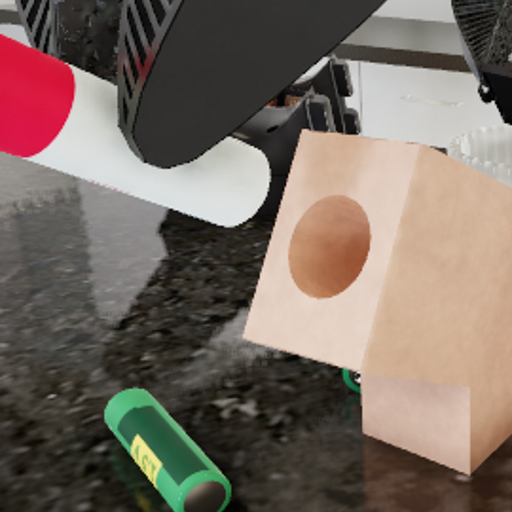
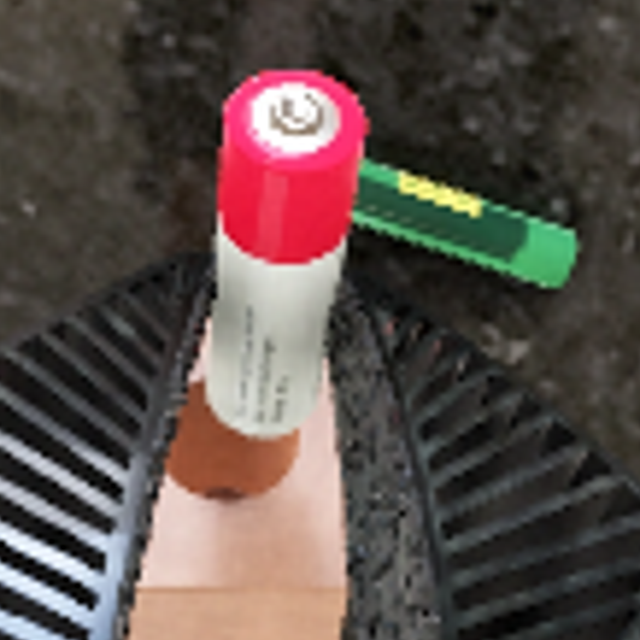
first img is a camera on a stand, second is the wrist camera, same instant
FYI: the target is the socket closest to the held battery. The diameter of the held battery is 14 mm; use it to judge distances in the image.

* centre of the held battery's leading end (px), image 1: (240, 187)
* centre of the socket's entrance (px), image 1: (328, 246)
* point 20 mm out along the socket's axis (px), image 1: (243, 220)
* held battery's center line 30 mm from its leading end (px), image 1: (71, 121)
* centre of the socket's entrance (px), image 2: (227, 435)
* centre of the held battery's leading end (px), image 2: (263, 387)
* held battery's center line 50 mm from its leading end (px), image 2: (296, 110)
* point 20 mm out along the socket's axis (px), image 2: (233, 347)
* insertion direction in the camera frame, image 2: [-0.08, 0.76, 0.65]
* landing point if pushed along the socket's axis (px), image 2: (255, 472)
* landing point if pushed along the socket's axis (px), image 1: (322, 214)

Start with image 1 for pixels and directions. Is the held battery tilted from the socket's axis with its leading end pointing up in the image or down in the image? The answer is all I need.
down

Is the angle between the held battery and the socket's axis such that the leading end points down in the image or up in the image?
down

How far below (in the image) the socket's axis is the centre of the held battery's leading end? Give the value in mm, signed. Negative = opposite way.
-5.1

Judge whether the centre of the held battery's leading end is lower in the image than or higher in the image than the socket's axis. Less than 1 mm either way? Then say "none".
higher

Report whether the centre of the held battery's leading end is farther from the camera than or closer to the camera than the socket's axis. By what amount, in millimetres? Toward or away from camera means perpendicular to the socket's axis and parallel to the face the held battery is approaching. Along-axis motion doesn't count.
farther, 4.1 mm

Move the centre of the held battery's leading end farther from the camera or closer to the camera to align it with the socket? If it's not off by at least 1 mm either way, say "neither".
closer

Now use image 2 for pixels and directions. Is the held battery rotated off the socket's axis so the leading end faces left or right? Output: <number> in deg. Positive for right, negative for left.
-1

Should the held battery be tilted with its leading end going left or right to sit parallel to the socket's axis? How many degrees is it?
right, 1°

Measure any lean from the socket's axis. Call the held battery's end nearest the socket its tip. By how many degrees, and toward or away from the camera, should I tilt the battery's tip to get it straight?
2 degrees, toward the camera.

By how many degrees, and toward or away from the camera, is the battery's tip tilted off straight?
2 degrees, away from the camera.
